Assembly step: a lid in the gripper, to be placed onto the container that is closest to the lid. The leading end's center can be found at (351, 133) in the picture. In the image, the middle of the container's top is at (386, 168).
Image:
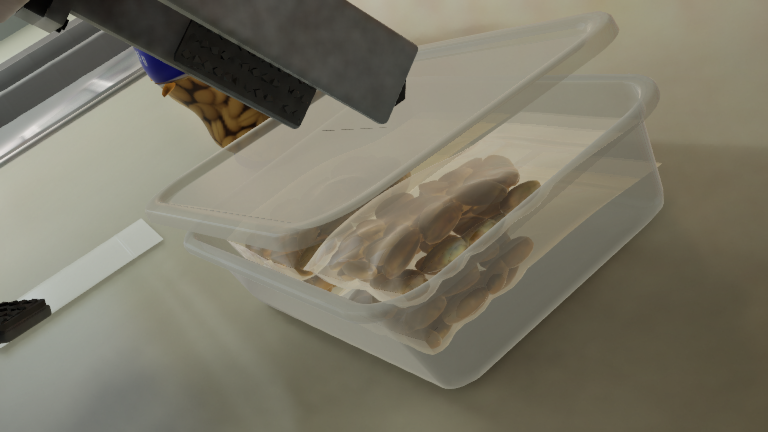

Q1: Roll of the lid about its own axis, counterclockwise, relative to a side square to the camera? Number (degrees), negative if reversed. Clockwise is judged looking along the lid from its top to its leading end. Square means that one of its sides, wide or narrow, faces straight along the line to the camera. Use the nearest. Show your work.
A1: Across its leading end, its midline runs from (203, 234) to (482, 44)
Square to the camera, that would run from (193, 221) to (510, 44)
So it's rolled about 23° counterclockwise
So: +23
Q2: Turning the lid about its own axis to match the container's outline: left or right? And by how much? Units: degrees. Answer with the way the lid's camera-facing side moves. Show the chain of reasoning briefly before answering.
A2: Across its leading end, its midline runs from (203, 234) to (482, 44)
Matched to the container, that would run from (203, 234) to (482, 44)
So it's rolled about 0°
So: 0°
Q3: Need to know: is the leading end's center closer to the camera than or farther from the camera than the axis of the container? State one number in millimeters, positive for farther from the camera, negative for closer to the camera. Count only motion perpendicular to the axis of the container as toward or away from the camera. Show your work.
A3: Leading end at (351, 133), container at (386, 168)
Gap along the axis ≈ 15.7 mm
Pushed straight on, it lands at (374, 172)
Its miss has a component of 2.1 px farther from the camera
Scale that way ≈ 1.0 px/mm
Offset = 2.1 / 1.0 = 2.1 mm
So: +2.1
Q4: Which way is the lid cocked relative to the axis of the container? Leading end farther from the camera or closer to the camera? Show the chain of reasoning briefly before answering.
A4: Leading end at (351, 133)
10 mm back along its center line: (337, 107)
If it were straight, that would be at (336, 107)
The difference has a component of 0.7 px farther from the camera
At about 0.81 px/mm, that's 0.7 / 0.81 = 0.9 mm
Its top leans asin(0.9 / 10) = 5° that way, so its leading end points closer to the camera
So: closer
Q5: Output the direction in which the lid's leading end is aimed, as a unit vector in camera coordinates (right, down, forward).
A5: [0.47, 0.83, 0.29]
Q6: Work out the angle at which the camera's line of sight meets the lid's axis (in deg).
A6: 78
